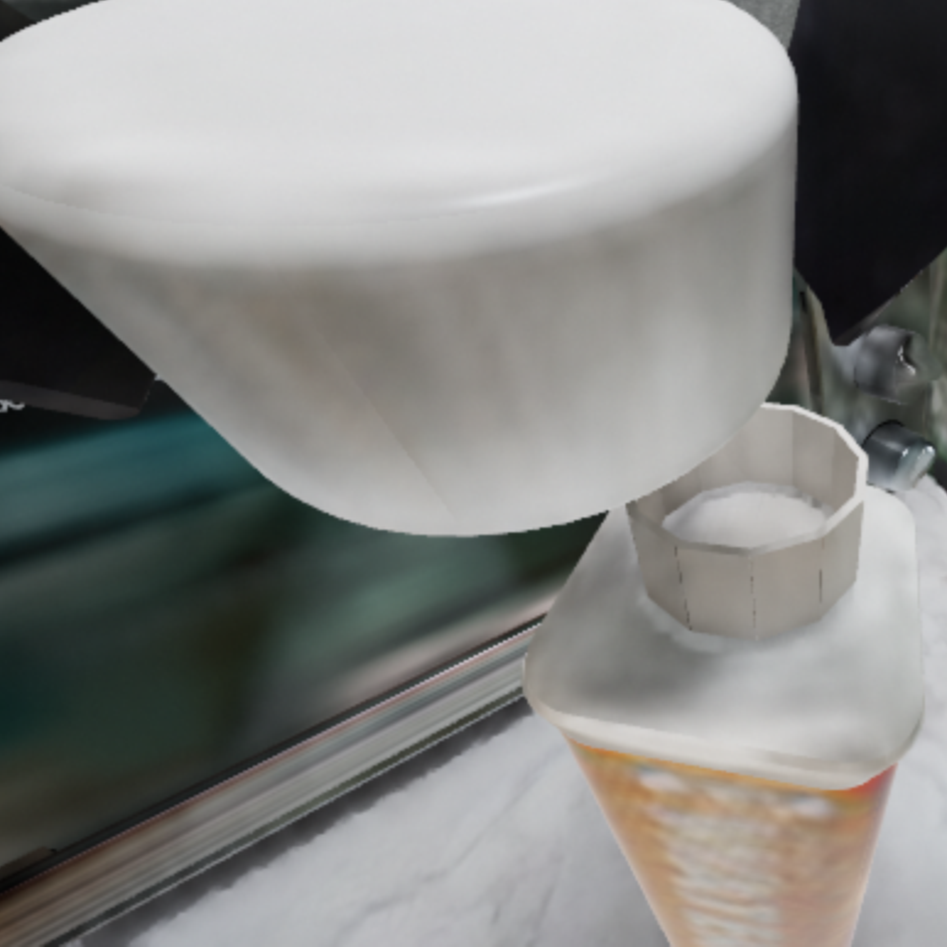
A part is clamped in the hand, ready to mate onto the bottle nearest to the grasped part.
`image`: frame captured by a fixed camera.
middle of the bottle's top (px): [745, 465]
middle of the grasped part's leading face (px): [544, 327]
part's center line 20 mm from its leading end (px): [446, 45]
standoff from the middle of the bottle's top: 30.8 mm
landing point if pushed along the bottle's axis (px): [614, 571]
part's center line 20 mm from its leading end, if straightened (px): [459, 32]
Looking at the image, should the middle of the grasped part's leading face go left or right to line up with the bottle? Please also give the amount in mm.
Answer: right, 19.0 mm
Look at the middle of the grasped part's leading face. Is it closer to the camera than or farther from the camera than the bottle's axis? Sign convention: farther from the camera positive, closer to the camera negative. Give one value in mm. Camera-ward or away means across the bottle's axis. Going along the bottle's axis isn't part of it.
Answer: -16.5
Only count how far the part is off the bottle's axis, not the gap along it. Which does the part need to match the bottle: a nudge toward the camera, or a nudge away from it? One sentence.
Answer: It needs a nudge away from the camera.
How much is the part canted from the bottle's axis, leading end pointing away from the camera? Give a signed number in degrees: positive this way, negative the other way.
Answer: 15
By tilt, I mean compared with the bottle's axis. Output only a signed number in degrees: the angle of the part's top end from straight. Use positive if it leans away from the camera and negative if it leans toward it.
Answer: -15
